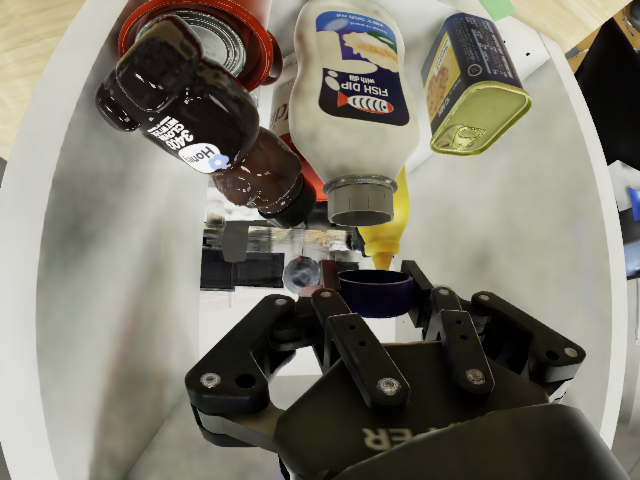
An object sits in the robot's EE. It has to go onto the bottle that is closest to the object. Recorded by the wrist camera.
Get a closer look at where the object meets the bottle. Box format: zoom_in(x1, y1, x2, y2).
zoom_in(280, 180, 450, 350)
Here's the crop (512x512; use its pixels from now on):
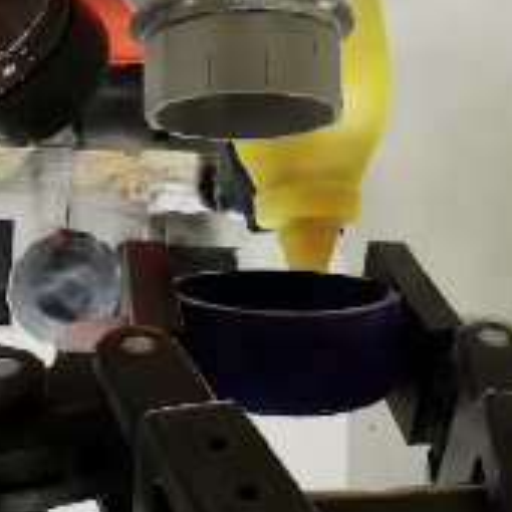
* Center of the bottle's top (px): (244, 118)
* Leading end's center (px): (281, 286)
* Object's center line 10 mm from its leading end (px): (278, 343)
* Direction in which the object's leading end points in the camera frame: [0.02, -1.00, -0.08]
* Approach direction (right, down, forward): [0.01, -0.98, 0.19]
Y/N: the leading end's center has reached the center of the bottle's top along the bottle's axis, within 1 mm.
No
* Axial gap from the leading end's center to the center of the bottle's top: 29.4 mm
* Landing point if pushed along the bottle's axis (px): (277, 117)
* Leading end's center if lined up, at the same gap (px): (247, 287)
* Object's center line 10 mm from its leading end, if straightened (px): (282, 345)
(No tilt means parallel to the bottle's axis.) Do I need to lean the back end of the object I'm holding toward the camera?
Yes.
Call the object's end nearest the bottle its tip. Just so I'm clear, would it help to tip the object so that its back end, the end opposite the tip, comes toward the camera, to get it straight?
Yes
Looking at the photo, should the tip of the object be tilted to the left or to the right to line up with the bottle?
To the left.
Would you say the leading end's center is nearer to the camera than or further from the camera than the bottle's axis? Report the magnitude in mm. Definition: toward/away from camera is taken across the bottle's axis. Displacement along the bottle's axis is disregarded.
0.0 mm
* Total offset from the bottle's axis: 5.9 mm
